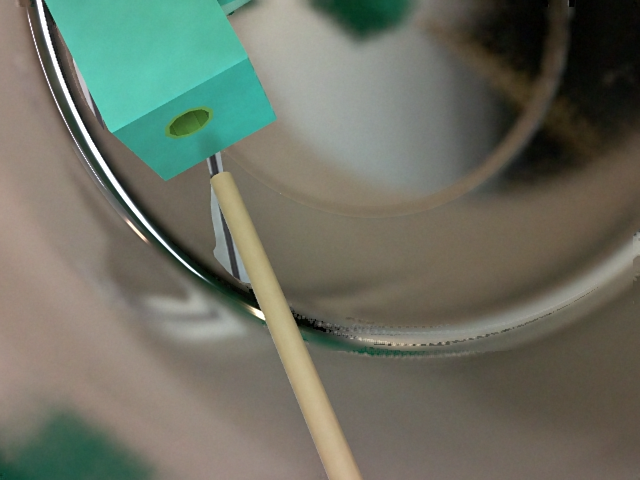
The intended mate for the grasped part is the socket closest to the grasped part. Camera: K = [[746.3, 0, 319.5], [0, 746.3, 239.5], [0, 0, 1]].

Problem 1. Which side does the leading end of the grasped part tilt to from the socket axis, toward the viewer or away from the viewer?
Away
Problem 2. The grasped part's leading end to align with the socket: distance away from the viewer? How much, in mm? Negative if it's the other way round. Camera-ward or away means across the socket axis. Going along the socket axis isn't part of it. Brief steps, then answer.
Leading end at (220, 178), socket at (189, 122)
Gap along the axis ≈ 11.7 mm
Pushed straight in, it lands at (194, 127)
Its miss has a component of 6.7 px away from the viewer
Scale that way ≈ 2.34 px/mm
Offset = 6.7 / 2.34 = 2.9 mm
Answer: -2.9
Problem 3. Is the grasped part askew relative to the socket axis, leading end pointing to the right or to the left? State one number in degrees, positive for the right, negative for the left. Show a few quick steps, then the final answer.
Leading end at (220, 178)
50 mm back along its center line: (324, 426)
If it were straight, that would be at (347, 418)
The difference has a component of 24.1 px to the left
At about 5.93 px/mm, that's 24.1 / 5.93 = 4.1 mm
Its rear end leans asin(4.1 / 50) = 5° that way, so its leading end points to the right
Answer: 5
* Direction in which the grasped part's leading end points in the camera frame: [-0.39, -0.85, 0.35]
